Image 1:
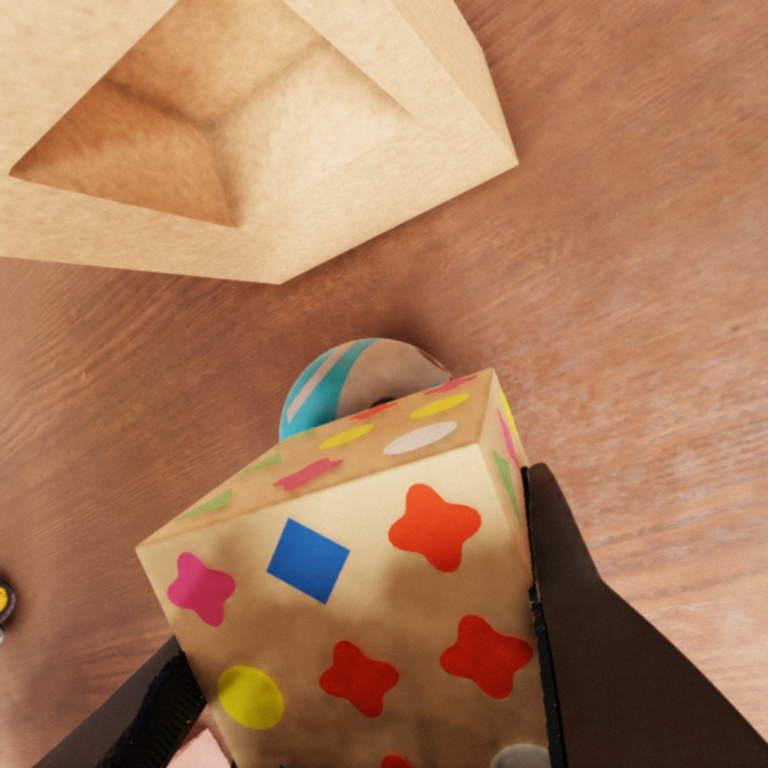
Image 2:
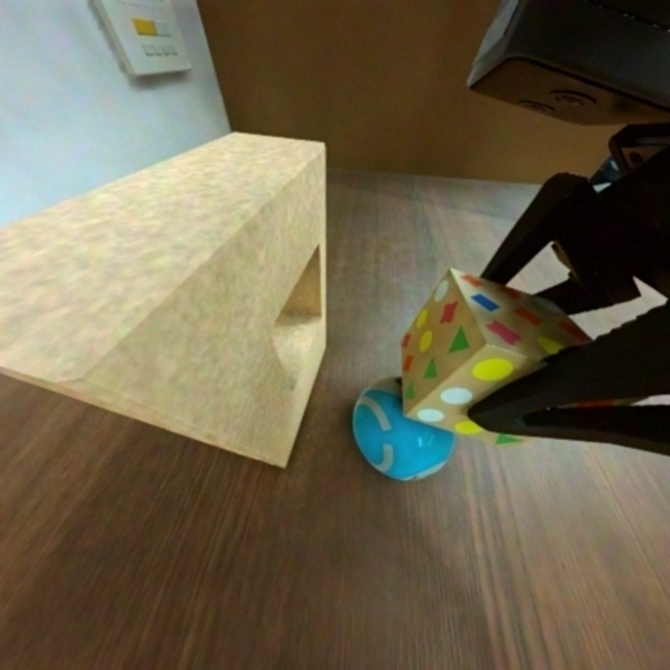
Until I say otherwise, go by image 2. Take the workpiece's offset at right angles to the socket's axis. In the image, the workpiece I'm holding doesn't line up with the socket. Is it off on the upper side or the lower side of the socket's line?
upper
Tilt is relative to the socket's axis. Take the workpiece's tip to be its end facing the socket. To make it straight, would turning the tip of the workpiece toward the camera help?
No
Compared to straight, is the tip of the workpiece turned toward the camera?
Yes
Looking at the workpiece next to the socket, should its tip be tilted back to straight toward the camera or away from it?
Its tip should be tilted back away from the camera.
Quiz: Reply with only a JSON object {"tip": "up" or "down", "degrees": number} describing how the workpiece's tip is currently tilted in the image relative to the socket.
{"tip": "up", "degrees": 5}
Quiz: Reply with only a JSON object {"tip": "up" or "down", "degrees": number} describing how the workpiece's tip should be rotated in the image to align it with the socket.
{"tip": "down", "degrees": 5}
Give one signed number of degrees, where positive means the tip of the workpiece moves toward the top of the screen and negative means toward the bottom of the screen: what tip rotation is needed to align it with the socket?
-5
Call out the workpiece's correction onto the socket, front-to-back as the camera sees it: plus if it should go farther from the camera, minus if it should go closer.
-3 mm
